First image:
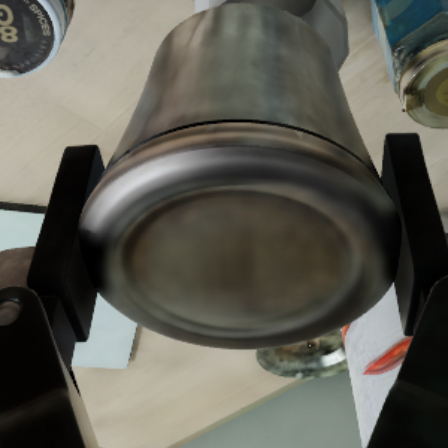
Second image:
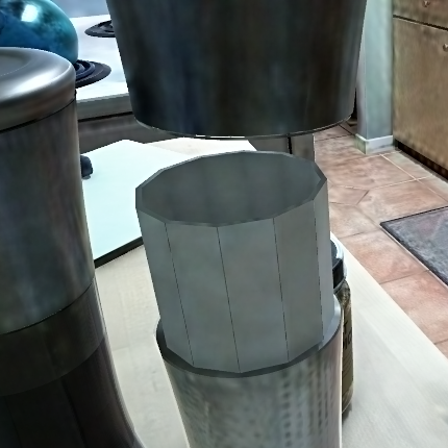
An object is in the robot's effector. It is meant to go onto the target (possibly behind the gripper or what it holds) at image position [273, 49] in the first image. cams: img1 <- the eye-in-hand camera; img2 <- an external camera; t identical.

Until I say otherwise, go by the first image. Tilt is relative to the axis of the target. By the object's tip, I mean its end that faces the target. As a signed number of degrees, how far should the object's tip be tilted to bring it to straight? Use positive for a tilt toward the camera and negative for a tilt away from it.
+2°

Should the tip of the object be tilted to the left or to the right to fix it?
The tip should be tilted to the left.

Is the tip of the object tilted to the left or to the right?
The tip is tilted to the right.

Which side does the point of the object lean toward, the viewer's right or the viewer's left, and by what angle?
The viewer's right, 4°

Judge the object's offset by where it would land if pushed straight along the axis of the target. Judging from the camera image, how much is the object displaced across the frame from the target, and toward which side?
8.9 mm toward the left

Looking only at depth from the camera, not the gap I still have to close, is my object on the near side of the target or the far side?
It's on the near side.

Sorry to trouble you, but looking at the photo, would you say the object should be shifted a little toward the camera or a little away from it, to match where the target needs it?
away
